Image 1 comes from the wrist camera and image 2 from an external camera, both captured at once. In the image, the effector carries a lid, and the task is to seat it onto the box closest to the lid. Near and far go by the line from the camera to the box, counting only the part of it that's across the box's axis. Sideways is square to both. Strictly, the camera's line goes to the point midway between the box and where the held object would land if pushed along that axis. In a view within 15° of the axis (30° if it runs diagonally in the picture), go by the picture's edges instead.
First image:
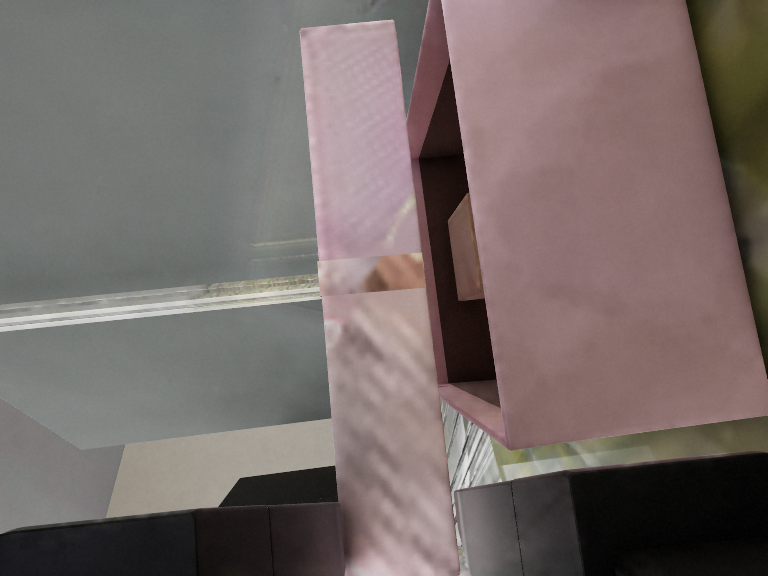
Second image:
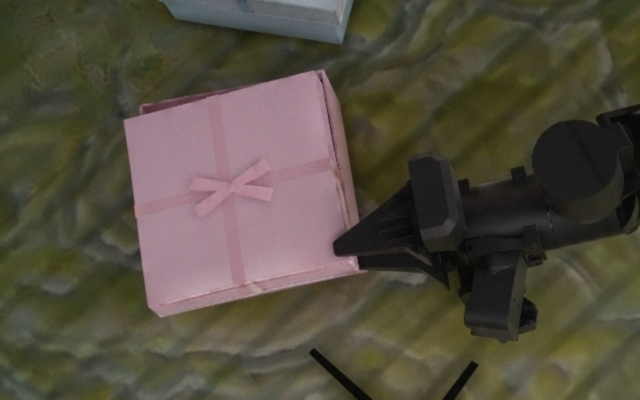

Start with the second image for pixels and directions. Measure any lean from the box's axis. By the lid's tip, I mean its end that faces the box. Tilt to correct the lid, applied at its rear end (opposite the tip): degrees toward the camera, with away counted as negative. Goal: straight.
2.0°
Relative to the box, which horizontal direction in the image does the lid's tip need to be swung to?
Left
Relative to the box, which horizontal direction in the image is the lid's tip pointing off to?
Right
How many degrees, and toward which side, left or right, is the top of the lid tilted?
3.3 degrees, left
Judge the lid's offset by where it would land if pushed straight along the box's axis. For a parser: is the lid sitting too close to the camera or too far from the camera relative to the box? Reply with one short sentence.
It is too close to the camera.
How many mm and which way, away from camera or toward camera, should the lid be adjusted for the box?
22.3 mm away from the camera.
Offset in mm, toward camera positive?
22.3 mm
